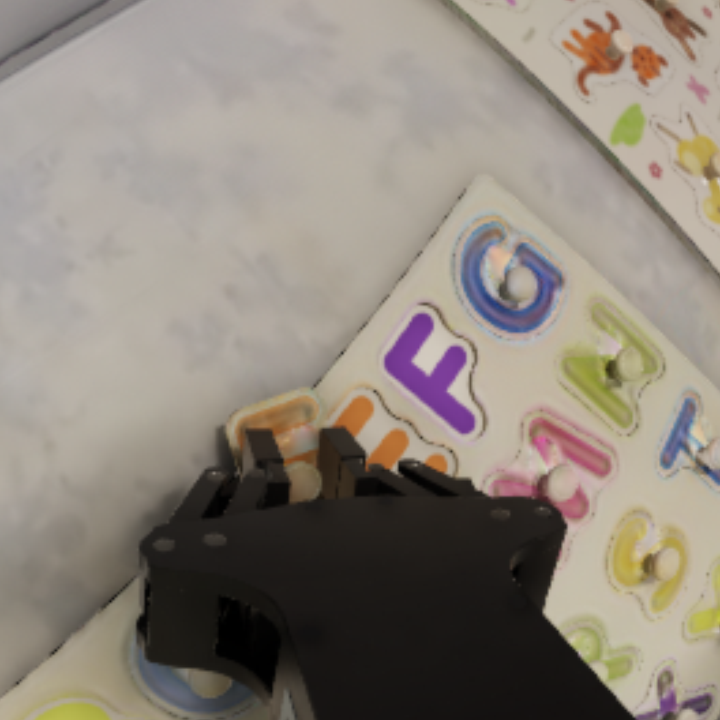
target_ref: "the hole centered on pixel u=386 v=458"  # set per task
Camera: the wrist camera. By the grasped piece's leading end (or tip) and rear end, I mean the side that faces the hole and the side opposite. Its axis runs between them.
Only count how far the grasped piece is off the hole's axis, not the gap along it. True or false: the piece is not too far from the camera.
True
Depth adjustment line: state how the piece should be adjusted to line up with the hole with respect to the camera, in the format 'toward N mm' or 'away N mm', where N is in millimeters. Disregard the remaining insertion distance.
away 31.1 mm
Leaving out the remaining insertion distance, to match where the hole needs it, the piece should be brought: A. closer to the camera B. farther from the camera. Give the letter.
B
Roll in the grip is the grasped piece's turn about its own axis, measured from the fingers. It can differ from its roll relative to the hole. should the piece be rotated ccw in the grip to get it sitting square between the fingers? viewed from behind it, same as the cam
no
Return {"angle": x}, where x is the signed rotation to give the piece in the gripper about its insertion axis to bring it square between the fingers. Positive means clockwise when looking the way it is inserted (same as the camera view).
{"angle": 20}
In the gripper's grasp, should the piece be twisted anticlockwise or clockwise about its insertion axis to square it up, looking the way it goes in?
Clockwise
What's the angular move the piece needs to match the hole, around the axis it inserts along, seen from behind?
30 degrees counterclockwise
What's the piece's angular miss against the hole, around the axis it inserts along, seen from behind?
30 degrees clockwise
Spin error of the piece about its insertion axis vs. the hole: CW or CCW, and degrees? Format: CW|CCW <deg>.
CW 30
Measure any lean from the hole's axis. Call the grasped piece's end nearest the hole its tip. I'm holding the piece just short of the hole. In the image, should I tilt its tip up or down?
Down
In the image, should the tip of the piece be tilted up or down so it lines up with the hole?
down
